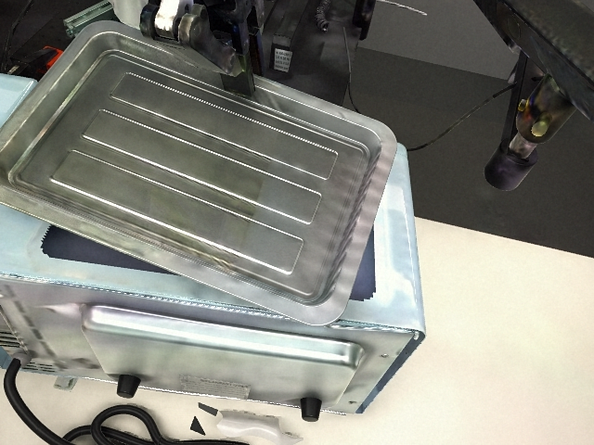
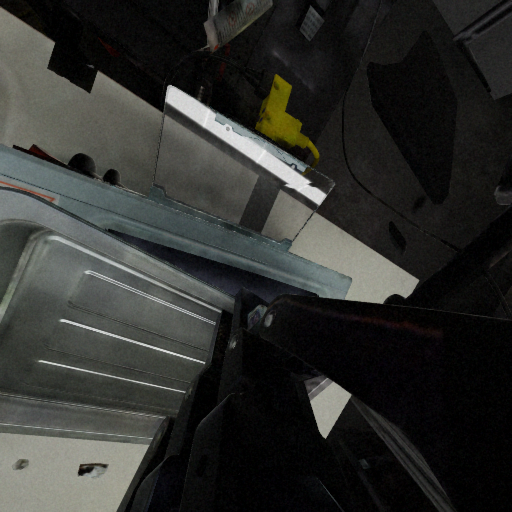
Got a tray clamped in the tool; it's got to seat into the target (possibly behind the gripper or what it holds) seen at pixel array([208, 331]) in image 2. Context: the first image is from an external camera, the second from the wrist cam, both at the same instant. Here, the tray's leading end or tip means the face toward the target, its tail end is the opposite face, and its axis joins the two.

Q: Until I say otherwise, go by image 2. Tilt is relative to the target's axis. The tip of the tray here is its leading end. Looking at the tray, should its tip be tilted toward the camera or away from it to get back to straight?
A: away
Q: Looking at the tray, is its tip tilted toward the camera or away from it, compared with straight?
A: toward
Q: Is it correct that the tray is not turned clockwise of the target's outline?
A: No
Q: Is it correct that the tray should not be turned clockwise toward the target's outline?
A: Yes
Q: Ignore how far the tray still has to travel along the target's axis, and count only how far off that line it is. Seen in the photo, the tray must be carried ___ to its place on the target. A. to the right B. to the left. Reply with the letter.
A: A
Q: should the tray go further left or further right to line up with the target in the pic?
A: further right
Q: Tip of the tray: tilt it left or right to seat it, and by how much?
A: Left by 3°
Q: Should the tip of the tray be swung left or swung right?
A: It should be swung left.
